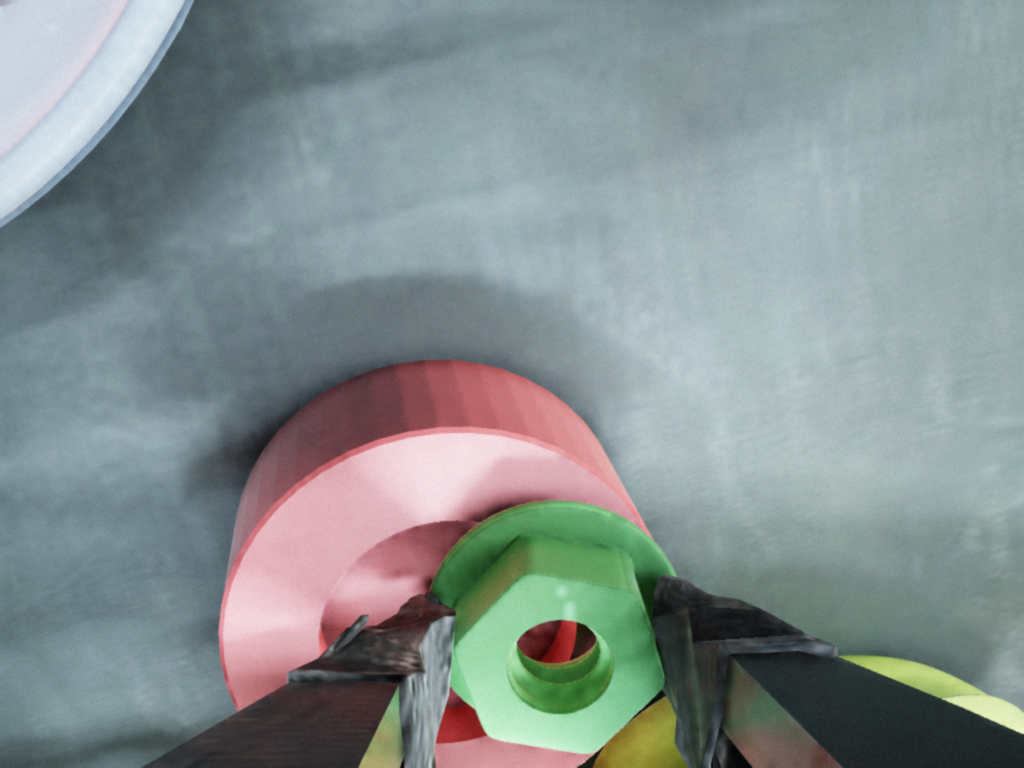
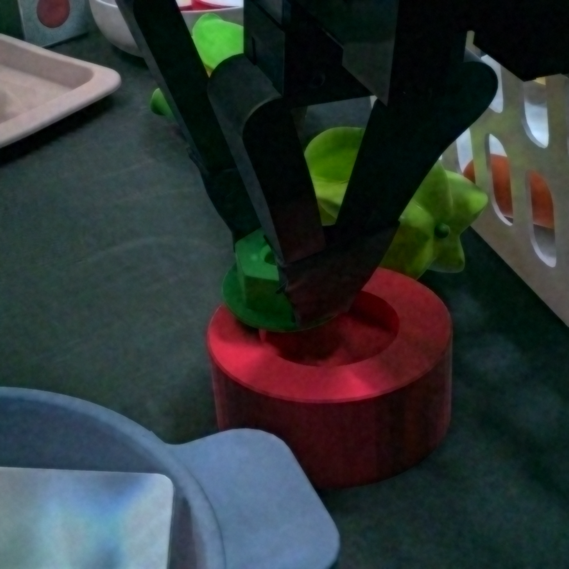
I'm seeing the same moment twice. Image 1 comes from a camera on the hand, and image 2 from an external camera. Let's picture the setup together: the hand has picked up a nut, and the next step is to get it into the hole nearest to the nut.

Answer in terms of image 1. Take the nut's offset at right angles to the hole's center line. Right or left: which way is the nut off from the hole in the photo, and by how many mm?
Right, 14.5 mm
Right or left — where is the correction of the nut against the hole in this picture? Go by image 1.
Left
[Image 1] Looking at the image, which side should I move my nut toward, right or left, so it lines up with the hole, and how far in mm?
Left, 14.5 mm
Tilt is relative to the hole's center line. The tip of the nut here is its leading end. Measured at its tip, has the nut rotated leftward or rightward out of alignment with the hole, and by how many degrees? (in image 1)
Rightward, 7°
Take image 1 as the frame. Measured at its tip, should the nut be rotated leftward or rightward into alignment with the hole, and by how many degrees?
Leftward, 7°
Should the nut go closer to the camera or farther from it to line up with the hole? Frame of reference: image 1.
Farther
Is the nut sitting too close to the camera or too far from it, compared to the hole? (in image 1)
Too close
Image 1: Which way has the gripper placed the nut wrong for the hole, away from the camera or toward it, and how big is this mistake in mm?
Toward the camera, 2.0 mm.
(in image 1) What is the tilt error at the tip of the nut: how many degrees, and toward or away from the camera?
5° away from the camera
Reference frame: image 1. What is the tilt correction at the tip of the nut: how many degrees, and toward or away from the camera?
5° toward the camera
